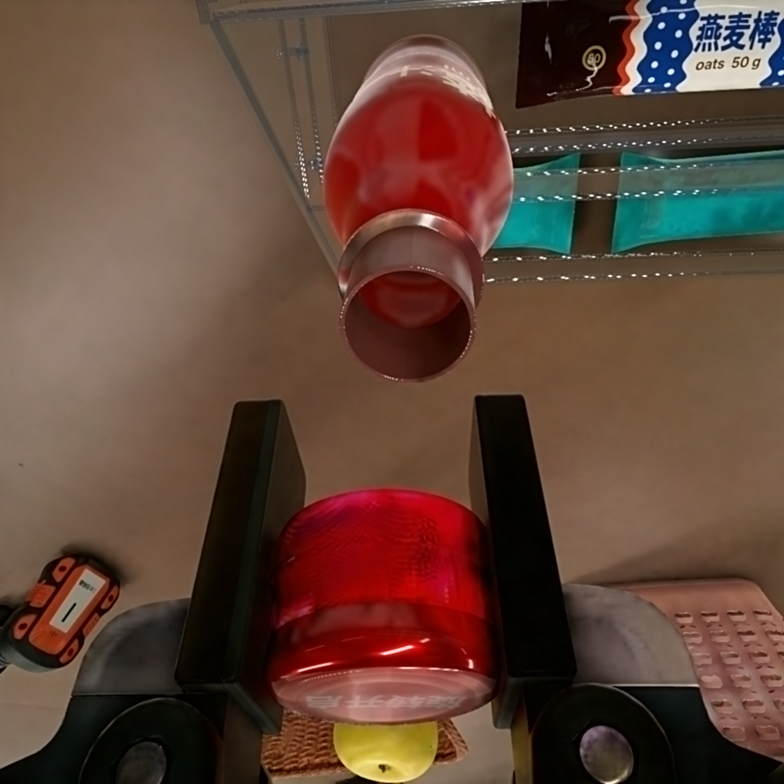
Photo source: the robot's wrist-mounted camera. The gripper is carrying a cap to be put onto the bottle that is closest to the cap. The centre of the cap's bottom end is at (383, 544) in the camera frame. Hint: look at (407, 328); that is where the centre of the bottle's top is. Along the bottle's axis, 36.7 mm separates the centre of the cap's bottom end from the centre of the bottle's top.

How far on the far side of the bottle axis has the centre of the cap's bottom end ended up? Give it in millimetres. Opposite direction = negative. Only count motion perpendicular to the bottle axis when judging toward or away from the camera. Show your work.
Leading end at (383, 544), bottle at (407, 328)
Gap along the axis ≈ 36.7 mm
Pushed straight on, it lands at (398, 383)
Its miss has a component of 54.8 px away from the camera
Scale that way ≈ 4.68 px/mm
Offset = 54.8 / 4.68 = 11.7 mm
So: 11.7

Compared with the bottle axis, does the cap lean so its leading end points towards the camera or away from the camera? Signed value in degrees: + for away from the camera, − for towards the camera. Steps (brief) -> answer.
If it were straight, the cap would be seen about 52° from end-on
It's seen about 63° from end-on
Its rear end leans 63 - 52 = 11° away from the camera, so its leading end points towards the camera
So: -11

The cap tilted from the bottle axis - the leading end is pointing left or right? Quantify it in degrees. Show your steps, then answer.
Leading end at (383, 544)
10 mm back along its center line: (384, 619)
If it were straight, that would be at (378, 611)
The difference has a component of 7.6 px right
At about 8.23 px/mm, that's 7.6 / 8.23 = 0.9 mm
Its rear end leans asin(0.9 / 10) = 5° that way, so its leading end points left
So: Left, 5°

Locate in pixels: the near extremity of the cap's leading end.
(390, 486)

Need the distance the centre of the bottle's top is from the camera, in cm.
10.1 cm

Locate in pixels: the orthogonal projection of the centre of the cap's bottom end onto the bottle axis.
(395, 483)
